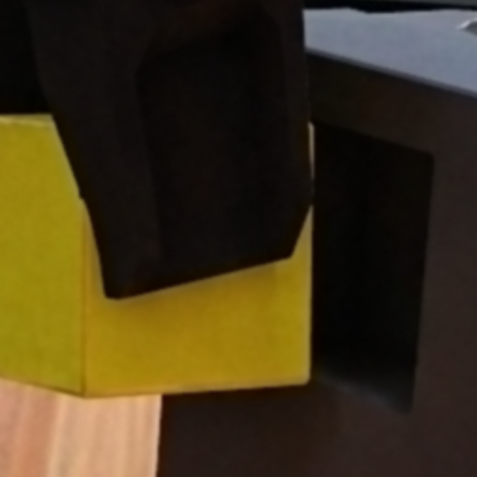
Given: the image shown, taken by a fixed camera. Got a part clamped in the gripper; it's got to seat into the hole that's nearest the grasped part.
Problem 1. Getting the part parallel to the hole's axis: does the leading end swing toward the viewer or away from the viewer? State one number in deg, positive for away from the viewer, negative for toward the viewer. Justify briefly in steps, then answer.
Leading end at [250, 243]
20 mm back along its center line: [98, 250]
If it were straight, that would be at [111, 258]
The difference has a component of 14.3 px away from the viewer
At about 5.27 px/mm, that's 14.3 / 5.27 = 2.7 mm
Its tail end leans asin(2.7 / 20) = 8° that way, so its leading end points toward the viewer
Answer: 8

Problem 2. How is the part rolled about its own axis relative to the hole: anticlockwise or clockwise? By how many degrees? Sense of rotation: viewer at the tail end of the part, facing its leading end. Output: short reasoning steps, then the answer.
Across its leading end, its midline runs from [249, 371] to [251, 115]
Matched to the hole, that would run from [239, 367] to [261, 118]
So it's rolled about 8° anticlockwise
Answer: 8 degrees anticlockwise

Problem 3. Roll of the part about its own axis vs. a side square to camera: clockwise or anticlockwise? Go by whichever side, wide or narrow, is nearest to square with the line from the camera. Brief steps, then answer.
Across its leading end, its midline runs from [249, 371] to [251, 115]
Square to the camera, that would run from [255, 372] to [245, 115]
So it's rolled about 6° clockwise
Answer: Clockwise

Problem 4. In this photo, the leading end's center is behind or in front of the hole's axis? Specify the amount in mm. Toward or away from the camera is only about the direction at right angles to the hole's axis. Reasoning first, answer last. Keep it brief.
Leading end at [250, 243], hole at [340, 259]
Gap along the axis ≈ 6.0 mm
Pushed straight in, it lands at [290, 239]
Its miss has a component of 47.7 px away from the viewer
Scale that way ≈ 5.53 px/mm
Offset = 47.7 / 5.53 = 8.6 mm
Answer: 8.6 mm behind

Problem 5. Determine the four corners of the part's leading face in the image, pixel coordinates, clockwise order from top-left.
[191, 110], [316, 121], [313, 385], [189, 358]

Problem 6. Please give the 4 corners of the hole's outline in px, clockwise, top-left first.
[271, 106], [434, 154], [412, 417], [252, 356]

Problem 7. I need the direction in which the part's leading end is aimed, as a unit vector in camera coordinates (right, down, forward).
[0.85, -0.02, 0.52]
